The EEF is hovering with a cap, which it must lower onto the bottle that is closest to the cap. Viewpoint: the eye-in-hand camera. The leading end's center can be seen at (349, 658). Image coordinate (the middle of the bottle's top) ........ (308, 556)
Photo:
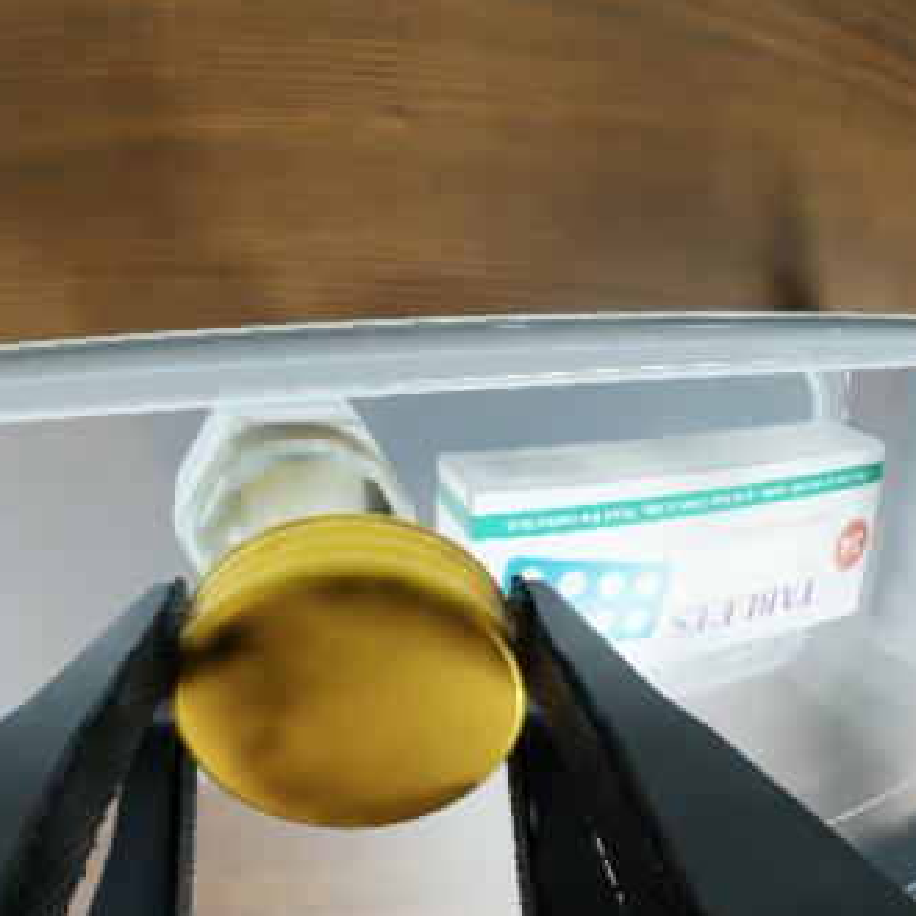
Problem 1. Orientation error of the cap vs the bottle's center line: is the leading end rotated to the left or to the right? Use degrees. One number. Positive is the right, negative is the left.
13

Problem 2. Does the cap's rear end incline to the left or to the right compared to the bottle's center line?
left

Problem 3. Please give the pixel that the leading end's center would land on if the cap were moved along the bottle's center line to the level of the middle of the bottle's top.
(310, 555)

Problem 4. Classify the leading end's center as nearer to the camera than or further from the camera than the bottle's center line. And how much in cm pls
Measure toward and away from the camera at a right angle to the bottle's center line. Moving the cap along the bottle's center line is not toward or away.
nearer, 0.01 cm

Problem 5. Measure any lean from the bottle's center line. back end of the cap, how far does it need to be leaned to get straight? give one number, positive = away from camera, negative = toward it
-4°

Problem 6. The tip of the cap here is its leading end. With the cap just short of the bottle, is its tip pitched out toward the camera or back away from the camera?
Out toward the camera

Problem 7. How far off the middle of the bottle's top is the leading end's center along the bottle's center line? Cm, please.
3.28 cm

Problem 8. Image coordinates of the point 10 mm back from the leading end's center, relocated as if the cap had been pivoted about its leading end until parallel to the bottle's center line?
(366, 702)

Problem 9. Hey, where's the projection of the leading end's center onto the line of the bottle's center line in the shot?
(345, 659)

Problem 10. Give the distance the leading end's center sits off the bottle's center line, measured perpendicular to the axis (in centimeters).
0.04 cm
